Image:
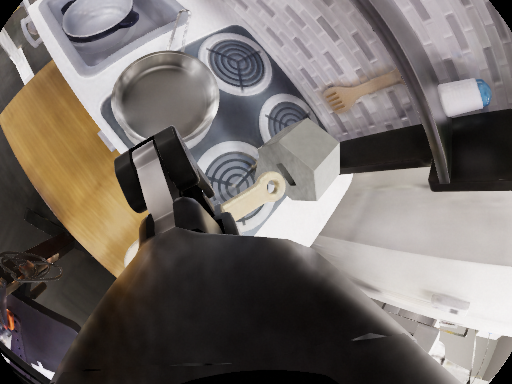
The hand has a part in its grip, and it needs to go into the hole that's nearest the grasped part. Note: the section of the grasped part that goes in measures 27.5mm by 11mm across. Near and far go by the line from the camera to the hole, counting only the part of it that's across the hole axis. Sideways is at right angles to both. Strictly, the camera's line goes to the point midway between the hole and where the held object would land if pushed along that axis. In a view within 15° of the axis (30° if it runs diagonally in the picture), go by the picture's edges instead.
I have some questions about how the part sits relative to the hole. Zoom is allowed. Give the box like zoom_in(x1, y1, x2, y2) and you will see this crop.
zoom_in(210, 130, 330, 250)
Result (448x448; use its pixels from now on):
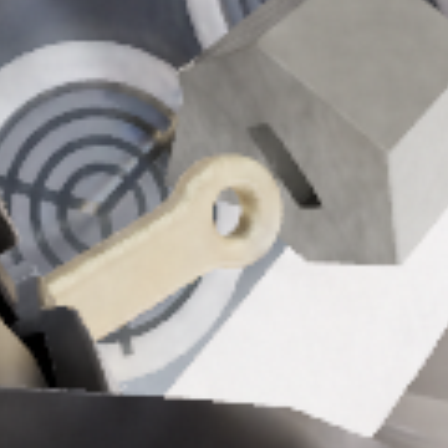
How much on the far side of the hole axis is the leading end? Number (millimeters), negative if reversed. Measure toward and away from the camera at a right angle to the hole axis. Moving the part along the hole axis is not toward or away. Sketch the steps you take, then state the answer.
Leading end at (269, 186), hole at (285, 167)
Gap along the axis ≈ 12.7 mm
Pushed straight in, it lands at (299, 156)
Its miss has a component of 18.3 px towards the camera
Scale that way ≈ 1.93 px/mm
Offset = 18.3 / 1.93 = 9.5 mm
=> -9.5
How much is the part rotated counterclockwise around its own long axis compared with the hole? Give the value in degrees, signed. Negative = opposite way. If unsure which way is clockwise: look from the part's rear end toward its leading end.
-4
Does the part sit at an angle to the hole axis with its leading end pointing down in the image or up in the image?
Down
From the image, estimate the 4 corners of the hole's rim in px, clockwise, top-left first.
(244, 128), (269, 122), (325, 207), (299, 209)
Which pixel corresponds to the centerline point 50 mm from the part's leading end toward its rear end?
(103, 285)
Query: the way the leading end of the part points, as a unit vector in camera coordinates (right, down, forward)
[0.81, -0.48, 0.35]
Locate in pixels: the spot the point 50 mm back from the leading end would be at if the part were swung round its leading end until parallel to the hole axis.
(130, 321)
